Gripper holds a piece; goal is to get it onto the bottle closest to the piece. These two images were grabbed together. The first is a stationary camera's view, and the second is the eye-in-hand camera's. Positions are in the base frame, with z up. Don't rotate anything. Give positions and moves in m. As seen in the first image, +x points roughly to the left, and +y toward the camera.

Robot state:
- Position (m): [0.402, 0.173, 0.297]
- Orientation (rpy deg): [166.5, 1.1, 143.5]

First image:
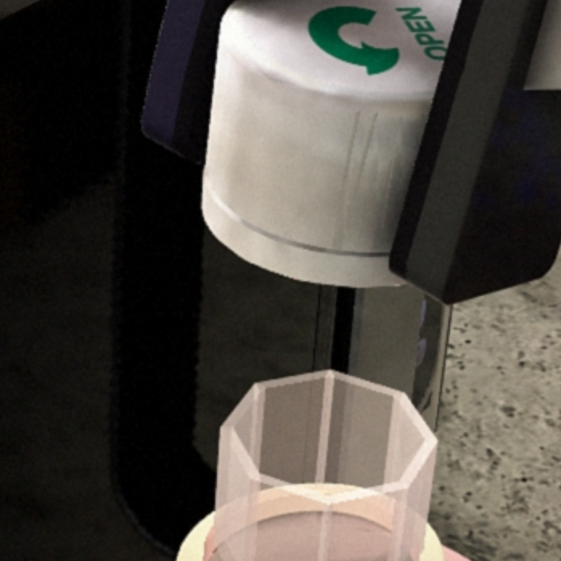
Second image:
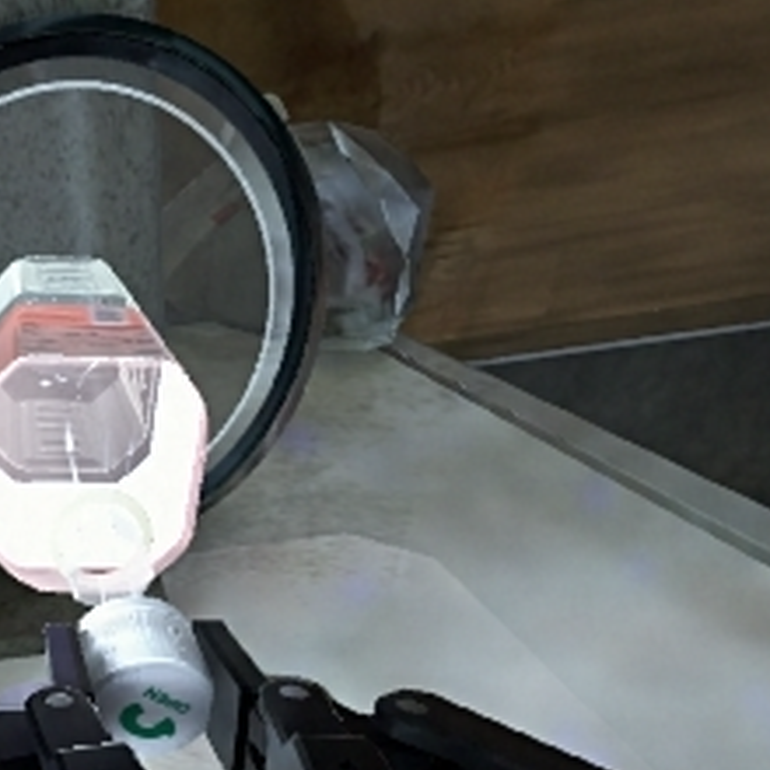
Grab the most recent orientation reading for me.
[166.5, 1.1, 143.5]
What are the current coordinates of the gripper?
[0.402, 0.173, 0.297]
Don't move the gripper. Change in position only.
[0.000, 0.000, 0.000]
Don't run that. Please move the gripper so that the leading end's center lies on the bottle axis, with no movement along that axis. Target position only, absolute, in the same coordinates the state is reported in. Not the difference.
[0.402, 0.171, 0.297]
